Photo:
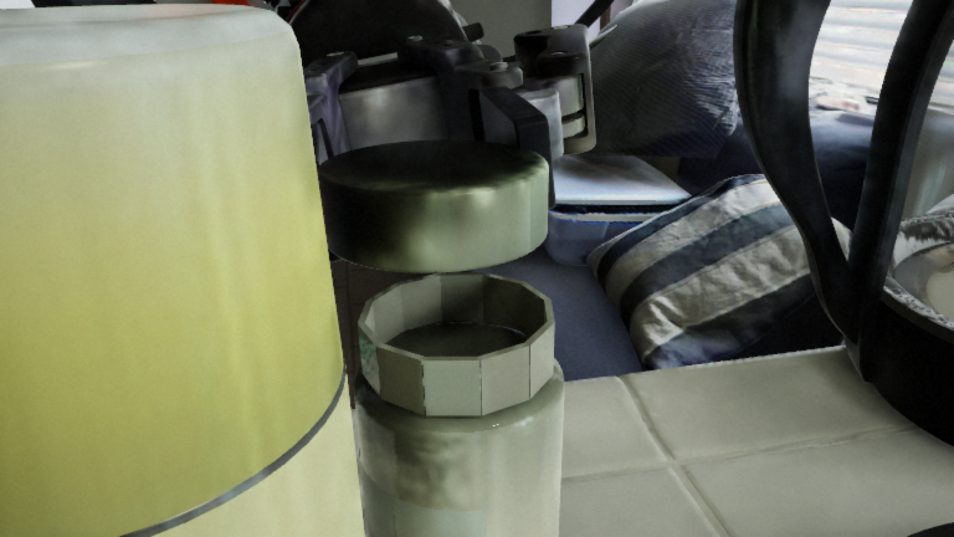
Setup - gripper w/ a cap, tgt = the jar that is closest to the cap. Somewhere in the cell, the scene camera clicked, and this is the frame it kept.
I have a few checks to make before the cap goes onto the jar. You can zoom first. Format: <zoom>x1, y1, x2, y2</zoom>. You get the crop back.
<zoom>210, 30, 610, 430</zoom>
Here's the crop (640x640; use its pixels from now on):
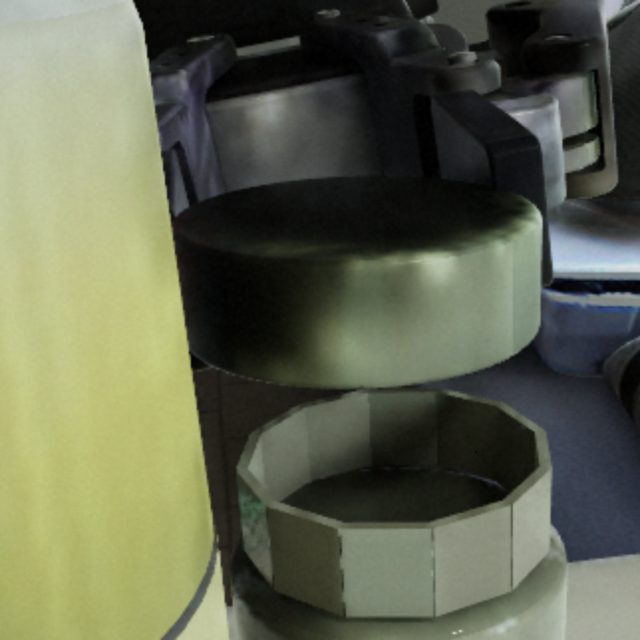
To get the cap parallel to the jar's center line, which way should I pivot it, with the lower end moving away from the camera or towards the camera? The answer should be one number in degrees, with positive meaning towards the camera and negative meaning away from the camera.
-1
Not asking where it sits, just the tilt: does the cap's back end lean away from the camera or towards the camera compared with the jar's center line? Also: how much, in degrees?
away, 1 degree
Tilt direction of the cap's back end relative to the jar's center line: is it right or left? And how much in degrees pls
0 degrees
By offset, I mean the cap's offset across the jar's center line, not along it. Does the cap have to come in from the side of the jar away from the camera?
Yes
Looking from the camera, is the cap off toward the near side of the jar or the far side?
Far side
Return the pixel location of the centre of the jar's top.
[393, 449]
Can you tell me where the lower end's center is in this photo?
[361, 324]
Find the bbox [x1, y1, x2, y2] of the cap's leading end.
[181, 274, 540, 391]
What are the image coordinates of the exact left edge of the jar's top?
[235, 456]
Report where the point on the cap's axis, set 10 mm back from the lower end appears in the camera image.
[358, 246]
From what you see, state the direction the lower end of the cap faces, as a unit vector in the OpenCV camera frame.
[0.02, 0.93, 0.38]
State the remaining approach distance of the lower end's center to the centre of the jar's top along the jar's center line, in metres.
0.0133 m
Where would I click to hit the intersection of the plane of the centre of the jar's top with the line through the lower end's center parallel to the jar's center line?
[366, 420]
